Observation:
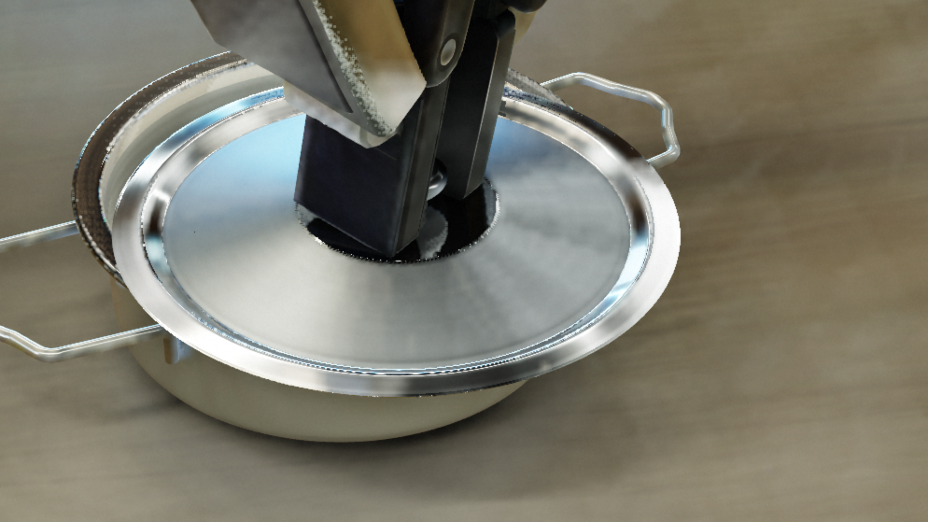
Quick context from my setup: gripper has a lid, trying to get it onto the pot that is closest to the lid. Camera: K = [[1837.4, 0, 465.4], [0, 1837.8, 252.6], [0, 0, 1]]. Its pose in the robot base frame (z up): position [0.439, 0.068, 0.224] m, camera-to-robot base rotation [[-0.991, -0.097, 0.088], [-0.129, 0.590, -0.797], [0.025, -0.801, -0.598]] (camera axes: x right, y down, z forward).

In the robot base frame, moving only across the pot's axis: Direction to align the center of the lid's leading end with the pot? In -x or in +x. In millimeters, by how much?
13.6 mm +x
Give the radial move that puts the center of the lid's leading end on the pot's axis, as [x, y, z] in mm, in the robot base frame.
[13.6, -21.4, 0.0]
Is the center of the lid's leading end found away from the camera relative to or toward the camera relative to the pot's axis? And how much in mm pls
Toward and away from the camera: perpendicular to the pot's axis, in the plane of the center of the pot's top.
23.4 mm toward
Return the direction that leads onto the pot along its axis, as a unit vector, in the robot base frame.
[0.00, 0.00, -1.00]
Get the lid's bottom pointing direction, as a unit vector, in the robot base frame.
[0.00, 0.02, -1.00]
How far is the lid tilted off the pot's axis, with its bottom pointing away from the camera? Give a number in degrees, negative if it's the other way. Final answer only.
-1.2
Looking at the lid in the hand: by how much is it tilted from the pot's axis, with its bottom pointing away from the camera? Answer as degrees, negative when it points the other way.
-1.2
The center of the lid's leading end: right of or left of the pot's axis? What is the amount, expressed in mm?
9.7 mm right
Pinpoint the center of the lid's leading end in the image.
(397, 224)
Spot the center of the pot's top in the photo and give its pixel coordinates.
(343, 169)
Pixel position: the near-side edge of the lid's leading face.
(402, 403)
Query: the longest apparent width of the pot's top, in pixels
539
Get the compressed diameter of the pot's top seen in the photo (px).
301
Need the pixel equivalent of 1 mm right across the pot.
5.4
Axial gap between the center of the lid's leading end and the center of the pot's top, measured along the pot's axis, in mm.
4.2 mm
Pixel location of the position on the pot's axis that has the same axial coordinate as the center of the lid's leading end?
(343, 150)
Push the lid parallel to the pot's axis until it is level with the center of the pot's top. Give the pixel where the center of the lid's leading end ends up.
(397, 243)
